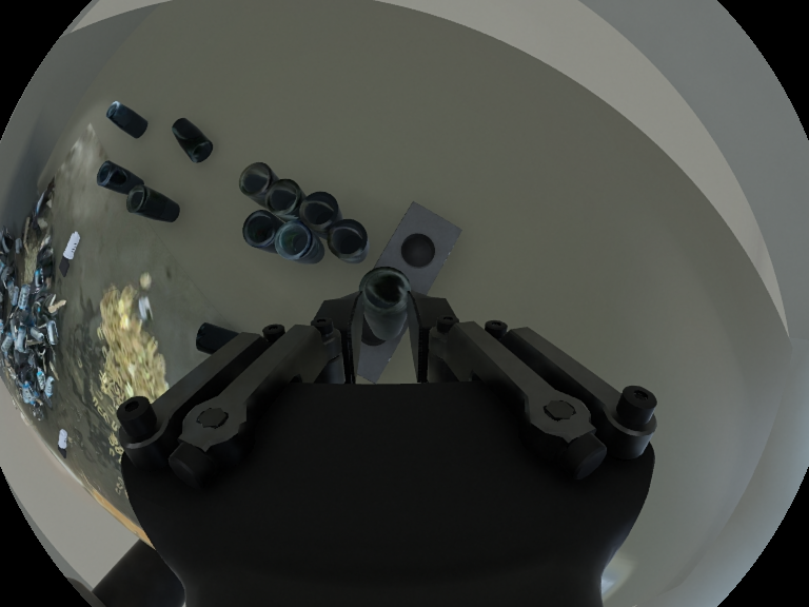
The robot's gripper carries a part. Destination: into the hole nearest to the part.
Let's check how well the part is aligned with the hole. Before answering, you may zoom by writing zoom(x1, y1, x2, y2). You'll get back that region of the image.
zoom(330, 230, 490, 390)
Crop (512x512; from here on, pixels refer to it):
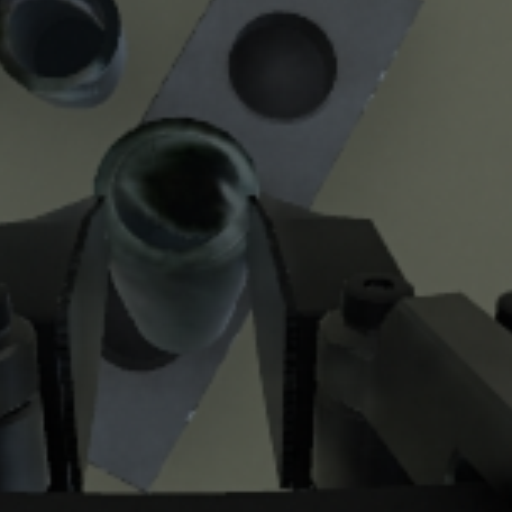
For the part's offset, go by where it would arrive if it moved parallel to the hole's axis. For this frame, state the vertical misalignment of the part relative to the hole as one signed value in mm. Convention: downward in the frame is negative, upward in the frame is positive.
+3 mm
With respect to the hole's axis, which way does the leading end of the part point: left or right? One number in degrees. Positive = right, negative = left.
1
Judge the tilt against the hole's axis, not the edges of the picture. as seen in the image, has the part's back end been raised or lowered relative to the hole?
it's been raised.
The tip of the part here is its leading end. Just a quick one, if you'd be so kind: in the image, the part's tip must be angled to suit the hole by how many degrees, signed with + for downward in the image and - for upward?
-24°
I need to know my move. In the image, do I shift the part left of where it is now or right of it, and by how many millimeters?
Left of it, 8 mm
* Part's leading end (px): (181,306)
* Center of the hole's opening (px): (139,317)
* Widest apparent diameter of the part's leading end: 99 px
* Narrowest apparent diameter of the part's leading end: 93 px
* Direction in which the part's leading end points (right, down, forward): [-0.04, 0.39, 0.92]
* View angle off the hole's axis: 7°
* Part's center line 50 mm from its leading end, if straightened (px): (185,342)
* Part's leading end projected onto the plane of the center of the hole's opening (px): (181,302)
